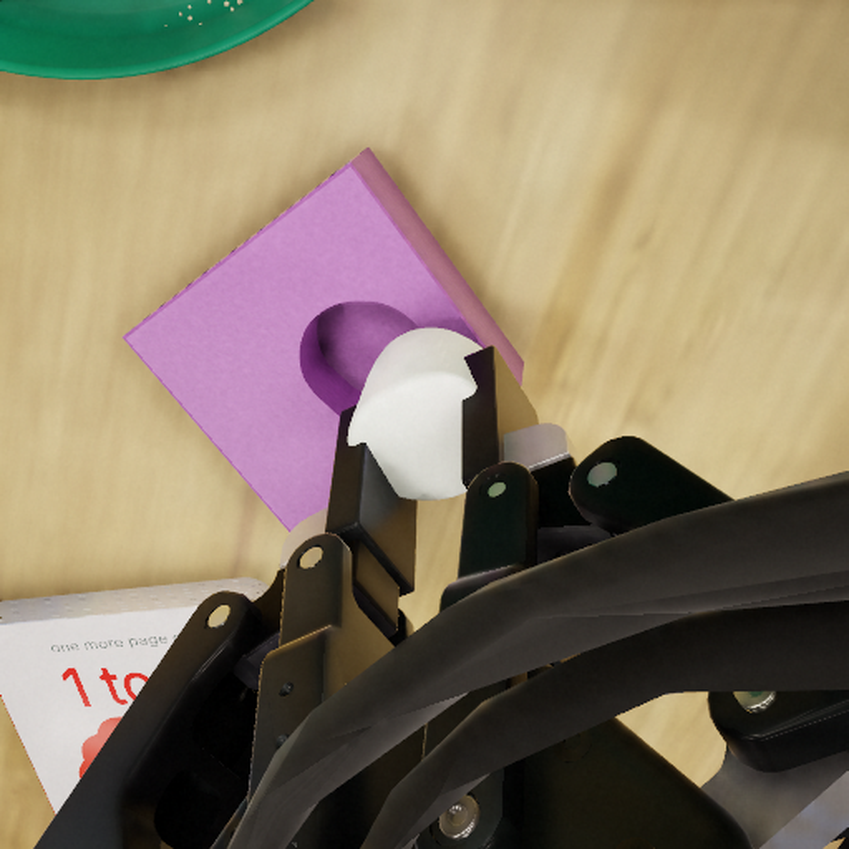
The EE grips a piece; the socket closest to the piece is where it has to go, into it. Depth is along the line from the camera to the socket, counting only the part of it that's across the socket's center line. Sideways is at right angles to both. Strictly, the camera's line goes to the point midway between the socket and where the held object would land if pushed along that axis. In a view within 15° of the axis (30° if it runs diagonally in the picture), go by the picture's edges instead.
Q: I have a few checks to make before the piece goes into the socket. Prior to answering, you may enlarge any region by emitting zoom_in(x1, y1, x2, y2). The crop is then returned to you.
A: zoom_in(220, 80, 670, 530)
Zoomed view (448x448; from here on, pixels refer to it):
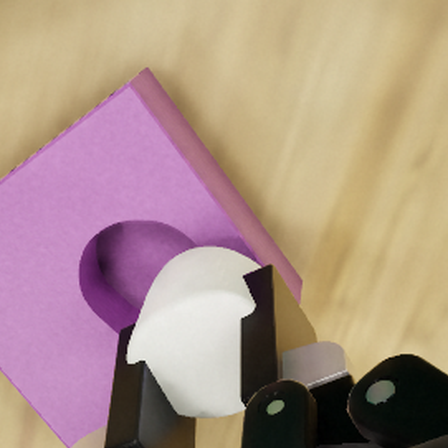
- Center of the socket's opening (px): (148, 282)
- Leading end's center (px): (220, 301)
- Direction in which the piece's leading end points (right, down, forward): [0.14, -0.43, 0.89]

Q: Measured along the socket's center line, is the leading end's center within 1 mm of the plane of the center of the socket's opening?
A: No
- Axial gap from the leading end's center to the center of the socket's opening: 6.1 mm
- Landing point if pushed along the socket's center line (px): (223, 291)
